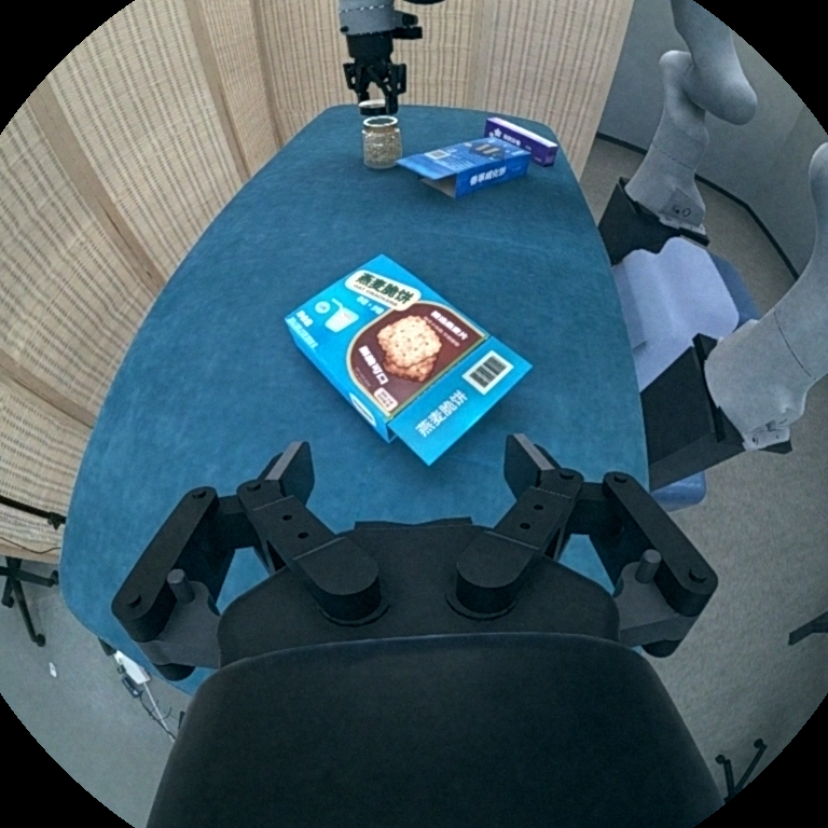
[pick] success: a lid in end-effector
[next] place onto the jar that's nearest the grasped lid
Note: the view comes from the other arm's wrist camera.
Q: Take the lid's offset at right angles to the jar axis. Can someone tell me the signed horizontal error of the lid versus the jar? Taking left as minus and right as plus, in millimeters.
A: -4.9 mm
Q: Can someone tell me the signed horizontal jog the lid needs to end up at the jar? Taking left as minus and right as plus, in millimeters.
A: +4.9 mm
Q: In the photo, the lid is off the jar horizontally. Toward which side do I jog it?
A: The right side
